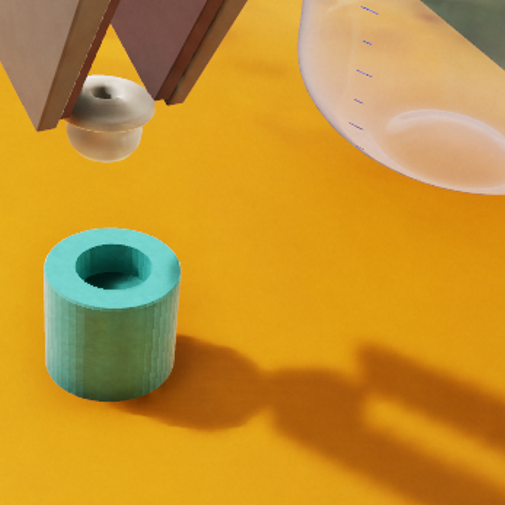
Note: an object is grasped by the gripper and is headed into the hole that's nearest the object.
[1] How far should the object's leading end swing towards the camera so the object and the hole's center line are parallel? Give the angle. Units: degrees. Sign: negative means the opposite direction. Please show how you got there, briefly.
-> If it were straight, the object would be seen about 58° from end-on
It's seen about 59° from end-on
Its tail end leans 59 - 58 = 1° farther from the camera, so its leading end points closer to the camera
Final answer: -1

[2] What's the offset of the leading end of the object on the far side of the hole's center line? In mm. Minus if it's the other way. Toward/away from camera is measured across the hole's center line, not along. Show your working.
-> Leading end at (104, 147), hole at (114, 266)
Gap along the axis ≈ 21.5 mm
Pushed straight in, it lands at (101, 241)
Its miss has a component of 24.3 px farther from the camera
Scale that way ≈ 3.18 px/mm
Offset = 24.3 / 3.18 = 7.6 mm
Final answer: 7.6

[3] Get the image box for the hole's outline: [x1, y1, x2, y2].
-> [74, 243, 152, 289]

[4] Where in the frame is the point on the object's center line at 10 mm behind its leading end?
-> (104, 99)

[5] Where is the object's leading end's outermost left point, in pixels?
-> (69, 145)

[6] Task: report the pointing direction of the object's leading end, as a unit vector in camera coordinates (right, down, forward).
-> [-0.21, 0.79, 0.58]

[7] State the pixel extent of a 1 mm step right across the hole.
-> 5.5

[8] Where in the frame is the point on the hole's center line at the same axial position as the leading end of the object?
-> (117, 171)
